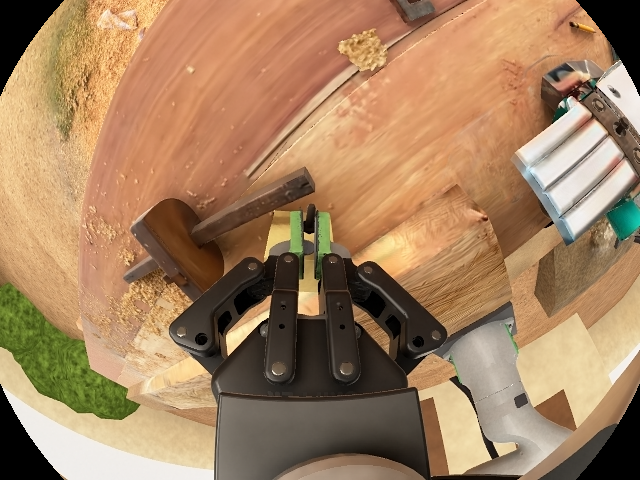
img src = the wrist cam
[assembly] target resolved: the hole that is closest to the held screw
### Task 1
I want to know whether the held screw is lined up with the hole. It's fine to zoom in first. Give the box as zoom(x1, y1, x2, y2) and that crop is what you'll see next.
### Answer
zoom(270, 190, 370, 290)
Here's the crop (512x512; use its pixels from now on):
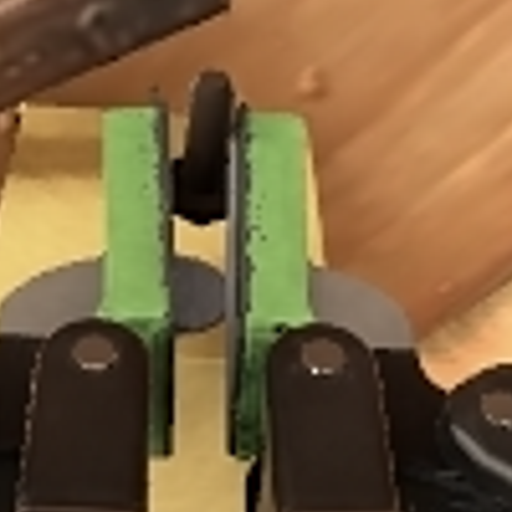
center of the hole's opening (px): (172, 293)
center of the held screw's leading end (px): (200, 205)
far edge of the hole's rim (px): (175, 257)
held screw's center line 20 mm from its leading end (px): (212, 93)
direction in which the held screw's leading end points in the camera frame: [-0.11, 0.66, 0.75]
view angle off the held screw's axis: 43.8°
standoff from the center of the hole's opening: 2.0 cm
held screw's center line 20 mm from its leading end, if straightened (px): (214, 77)
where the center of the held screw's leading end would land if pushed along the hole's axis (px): (188, 314)
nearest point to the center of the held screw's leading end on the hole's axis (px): (182, 184)
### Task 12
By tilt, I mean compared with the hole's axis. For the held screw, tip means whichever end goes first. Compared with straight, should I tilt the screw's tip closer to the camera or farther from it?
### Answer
Closer to the camera.
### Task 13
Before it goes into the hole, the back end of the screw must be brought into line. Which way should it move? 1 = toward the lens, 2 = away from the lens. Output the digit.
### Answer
2
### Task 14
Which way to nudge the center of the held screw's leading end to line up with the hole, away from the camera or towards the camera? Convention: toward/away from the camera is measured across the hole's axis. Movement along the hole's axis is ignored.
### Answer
away
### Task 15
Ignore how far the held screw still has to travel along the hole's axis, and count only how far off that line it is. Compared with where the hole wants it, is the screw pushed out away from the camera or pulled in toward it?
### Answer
Pulled in
